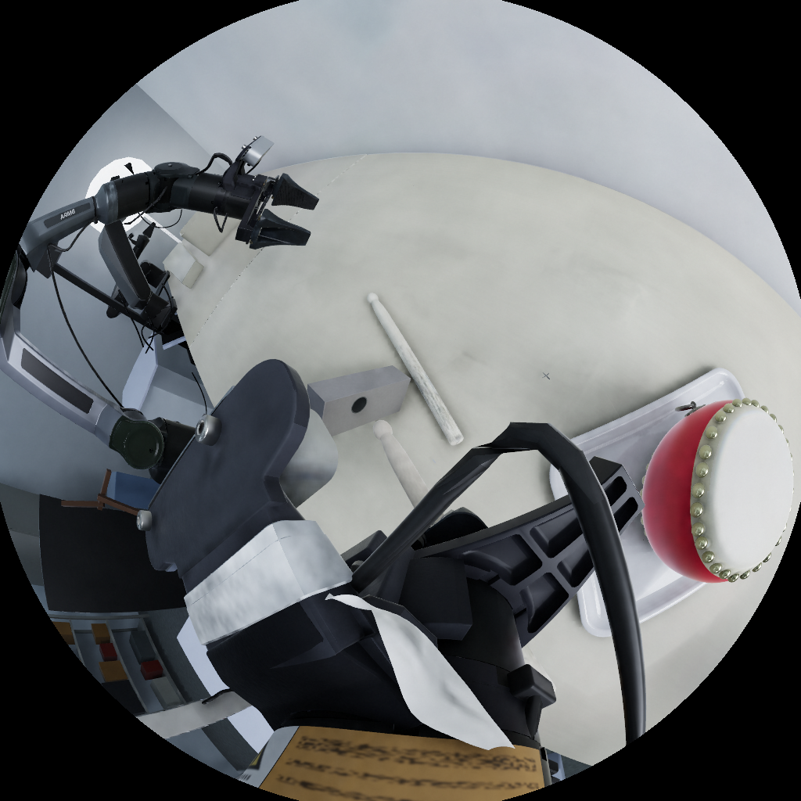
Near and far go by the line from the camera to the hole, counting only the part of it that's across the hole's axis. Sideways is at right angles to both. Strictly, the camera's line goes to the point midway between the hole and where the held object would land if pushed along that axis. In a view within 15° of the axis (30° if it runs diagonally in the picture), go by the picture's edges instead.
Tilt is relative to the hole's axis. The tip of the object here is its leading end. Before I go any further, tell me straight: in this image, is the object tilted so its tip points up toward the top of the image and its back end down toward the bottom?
Yes
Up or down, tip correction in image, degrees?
Down 14.1°
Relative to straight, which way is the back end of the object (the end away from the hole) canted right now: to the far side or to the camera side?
Camera side
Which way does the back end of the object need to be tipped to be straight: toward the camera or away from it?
The back end needs to be tipped away from the camera.
